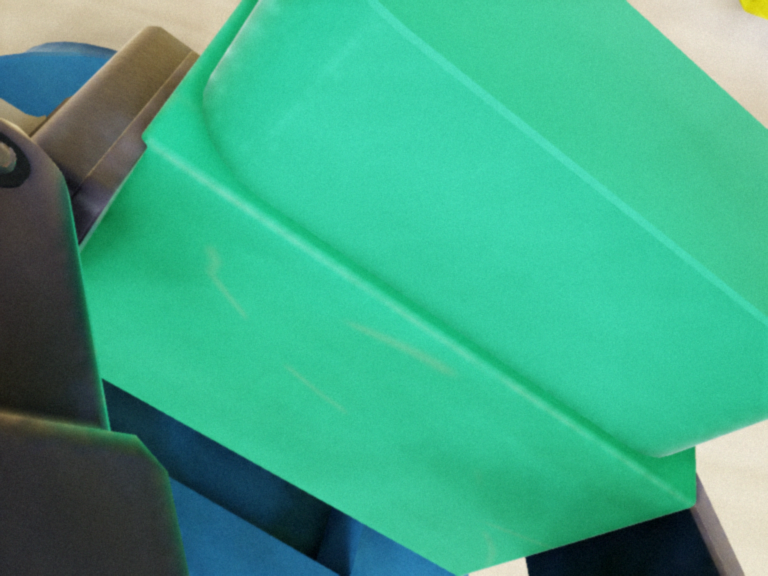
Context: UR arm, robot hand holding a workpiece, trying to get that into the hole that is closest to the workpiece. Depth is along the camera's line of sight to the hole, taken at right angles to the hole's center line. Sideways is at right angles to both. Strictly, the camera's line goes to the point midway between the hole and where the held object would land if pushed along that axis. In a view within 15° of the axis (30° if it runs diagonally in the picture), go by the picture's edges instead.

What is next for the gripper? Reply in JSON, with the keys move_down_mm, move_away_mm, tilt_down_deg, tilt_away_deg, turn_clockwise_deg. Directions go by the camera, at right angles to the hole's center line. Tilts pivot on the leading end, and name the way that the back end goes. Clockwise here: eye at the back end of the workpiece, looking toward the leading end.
{"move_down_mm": -6.6, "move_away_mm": -0.6, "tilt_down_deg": 4, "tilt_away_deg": 4, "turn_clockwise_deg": 0}

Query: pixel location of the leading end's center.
(303, 367)

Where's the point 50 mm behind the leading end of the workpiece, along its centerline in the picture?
(574, 160)

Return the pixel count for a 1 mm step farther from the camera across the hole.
5.7

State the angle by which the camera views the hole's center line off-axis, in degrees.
36°

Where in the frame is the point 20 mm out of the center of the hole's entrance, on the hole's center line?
(284, 320)

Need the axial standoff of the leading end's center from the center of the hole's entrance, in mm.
17.3 mm

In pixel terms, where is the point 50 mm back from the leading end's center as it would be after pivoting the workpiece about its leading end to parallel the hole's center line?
(608, 179)

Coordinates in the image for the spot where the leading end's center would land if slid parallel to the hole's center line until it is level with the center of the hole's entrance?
(236, 408)
